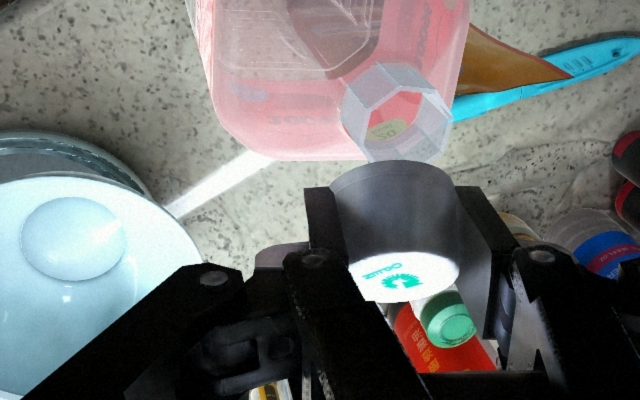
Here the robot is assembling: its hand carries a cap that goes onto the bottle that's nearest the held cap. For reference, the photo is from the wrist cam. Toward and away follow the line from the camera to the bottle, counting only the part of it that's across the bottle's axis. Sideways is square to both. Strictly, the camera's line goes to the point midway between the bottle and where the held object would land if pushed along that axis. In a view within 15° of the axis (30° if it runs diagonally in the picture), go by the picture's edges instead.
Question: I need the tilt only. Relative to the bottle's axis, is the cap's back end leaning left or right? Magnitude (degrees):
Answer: left, 25°

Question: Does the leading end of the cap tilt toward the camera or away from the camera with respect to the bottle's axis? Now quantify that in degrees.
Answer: toward, 19°

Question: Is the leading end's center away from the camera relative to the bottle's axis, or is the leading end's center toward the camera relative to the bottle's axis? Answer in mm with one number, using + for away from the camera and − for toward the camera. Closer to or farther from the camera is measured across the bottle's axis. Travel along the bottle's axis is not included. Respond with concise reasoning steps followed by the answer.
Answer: Leading end at [388, 195], bottle at [406, 132]
Gap along the axis ≈ 16.4 mm
Pushed straight on, it lands at [369, 166]
Its miss has a component of 5.1 px away from the camera
Scale that way ≈ 3.13 px/mm
Offset = 5.1 / 3.13 = 1.6 mm
Final answer: 1.6

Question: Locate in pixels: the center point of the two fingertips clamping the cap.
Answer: [388, 219]

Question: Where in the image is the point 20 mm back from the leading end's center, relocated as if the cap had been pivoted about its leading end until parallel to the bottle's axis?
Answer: [416, 237]
